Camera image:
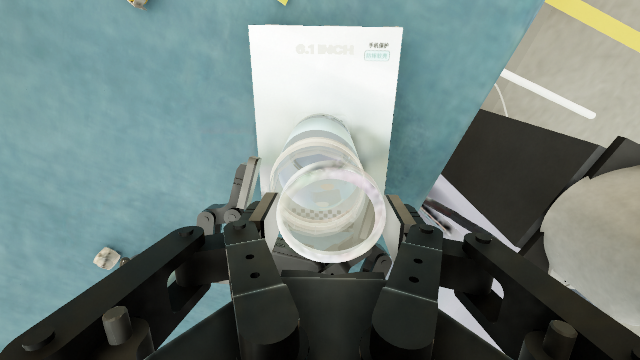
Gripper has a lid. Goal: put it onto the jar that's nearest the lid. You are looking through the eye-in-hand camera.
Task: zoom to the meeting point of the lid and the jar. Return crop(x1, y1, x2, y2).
crop(240, 110, 430, 300)
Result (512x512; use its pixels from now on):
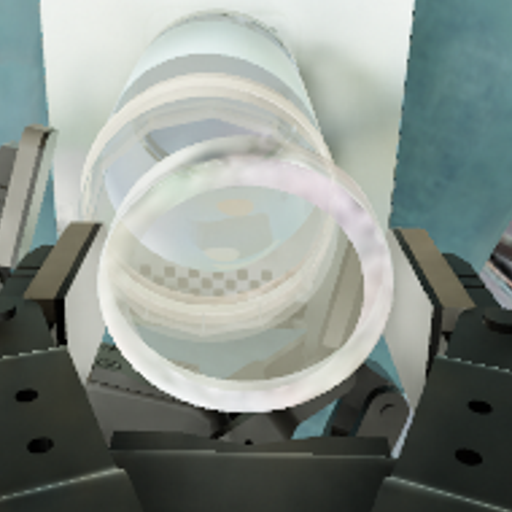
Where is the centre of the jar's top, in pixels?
[207, 227]
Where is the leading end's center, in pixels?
[244, 267]
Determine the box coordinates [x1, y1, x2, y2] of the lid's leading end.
[107, 135, 384, 381]
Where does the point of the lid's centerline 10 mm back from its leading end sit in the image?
[245, 293]
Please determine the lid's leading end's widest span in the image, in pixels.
278 px
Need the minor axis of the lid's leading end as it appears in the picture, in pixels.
244 px
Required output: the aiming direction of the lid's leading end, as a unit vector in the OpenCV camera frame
[0.02, -0.39, 0.92]
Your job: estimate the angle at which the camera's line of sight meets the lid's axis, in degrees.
28.7°
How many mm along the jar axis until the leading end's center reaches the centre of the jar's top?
2 mm
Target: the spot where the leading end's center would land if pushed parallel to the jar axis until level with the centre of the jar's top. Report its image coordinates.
[244, 263]
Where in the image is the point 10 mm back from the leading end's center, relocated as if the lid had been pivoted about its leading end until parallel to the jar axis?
[245, 293]
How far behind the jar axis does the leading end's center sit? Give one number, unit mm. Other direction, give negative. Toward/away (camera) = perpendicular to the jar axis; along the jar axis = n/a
8
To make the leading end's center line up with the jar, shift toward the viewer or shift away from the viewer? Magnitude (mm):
toward, 8 mm
